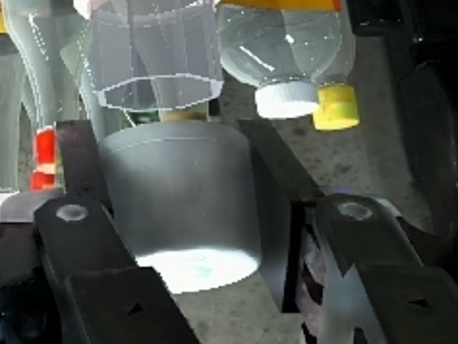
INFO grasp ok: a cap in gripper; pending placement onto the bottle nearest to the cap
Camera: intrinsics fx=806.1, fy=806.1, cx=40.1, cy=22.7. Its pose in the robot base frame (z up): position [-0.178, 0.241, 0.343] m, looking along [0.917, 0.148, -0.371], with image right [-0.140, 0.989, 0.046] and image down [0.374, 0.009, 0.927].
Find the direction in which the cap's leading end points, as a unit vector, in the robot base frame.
[0.20, 0.04, -0.98]

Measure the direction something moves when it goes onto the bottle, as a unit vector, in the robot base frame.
[0.00, 0.00, -1.00]

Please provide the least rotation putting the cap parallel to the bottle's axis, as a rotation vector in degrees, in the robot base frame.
[-2, 11, 0]

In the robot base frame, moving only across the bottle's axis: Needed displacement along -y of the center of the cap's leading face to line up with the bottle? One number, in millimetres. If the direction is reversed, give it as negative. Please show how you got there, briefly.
Move right ≈ -0.2 mm, along [-0.30, 0.95, 0.00]
Move to the far side ≈ 0.2 mm, along [0.95, 0.30, 0.00]
y: -0.2 × 0.95 + 0.2 × 0.3 = -0.1 mm
Answer: 0.1

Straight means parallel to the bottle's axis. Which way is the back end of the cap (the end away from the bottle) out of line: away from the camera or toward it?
Toward it

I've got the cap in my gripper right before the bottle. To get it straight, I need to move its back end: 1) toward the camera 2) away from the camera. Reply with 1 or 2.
2

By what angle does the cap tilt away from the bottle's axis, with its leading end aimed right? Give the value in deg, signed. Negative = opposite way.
-1
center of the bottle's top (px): [159, 94]
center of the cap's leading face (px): [166, 155]
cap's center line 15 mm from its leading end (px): [176, 227]
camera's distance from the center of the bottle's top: 16.9 cm
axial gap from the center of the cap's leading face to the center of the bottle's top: 12.8 mm
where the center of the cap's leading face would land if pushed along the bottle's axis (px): [160, 93]
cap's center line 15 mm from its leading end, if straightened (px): [174, 231]
